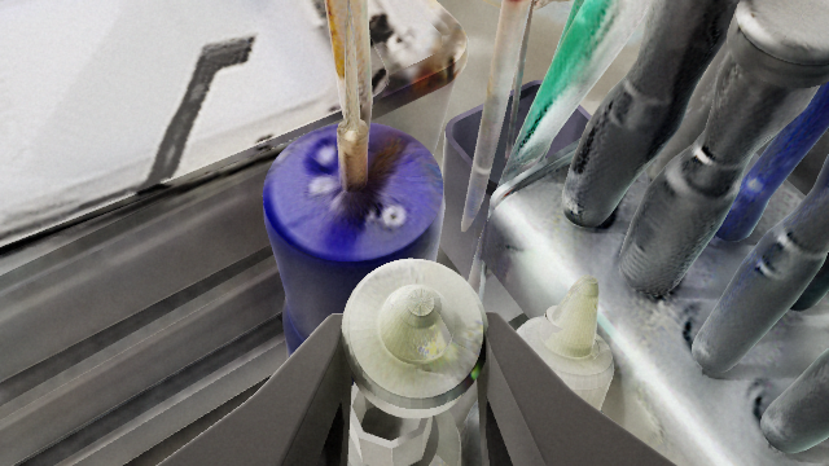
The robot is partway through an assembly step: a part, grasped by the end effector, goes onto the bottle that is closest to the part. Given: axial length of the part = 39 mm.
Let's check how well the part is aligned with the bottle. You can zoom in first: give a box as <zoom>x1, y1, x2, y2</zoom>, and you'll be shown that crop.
<zoom>230, 76, 620, 466</zoom>
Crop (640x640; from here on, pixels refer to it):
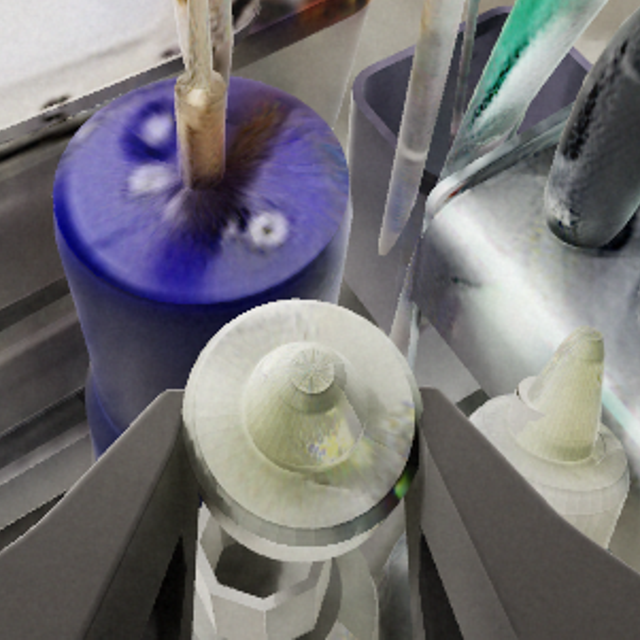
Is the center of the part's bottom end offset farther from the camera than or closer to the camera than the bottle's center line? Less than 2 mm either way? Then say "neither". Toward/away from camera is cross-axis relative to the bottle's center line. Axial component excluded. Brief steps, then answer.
Lower end at (296, 455), bottle at (260, 538)
Gap along the axis ≈ 24.0 mm
Pushed straight on, it lands at (295, 534)
Its miss has a component of 2.9 px farther from the camera
Scale that way ≈ 7.75 px/mm
Offset = 2.9 / 7.75 = 0.4 mm
So: neither
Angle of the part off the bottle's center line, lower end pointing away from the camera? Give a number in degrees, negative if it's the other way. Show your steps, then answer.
If it were straight, the part would be seen about 24° from end-on
It's seen about 10° from end-on
Its rear end leans 24 - 10 = 14° closer to the camera, so its lower end points farther from the camera
So: +14
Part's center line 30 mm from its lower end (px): (300, 391)
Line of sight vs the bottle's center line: 20 degrees
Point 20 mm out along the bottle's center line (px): (256, 474)
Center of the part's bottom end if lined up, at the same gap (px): (255, 459)
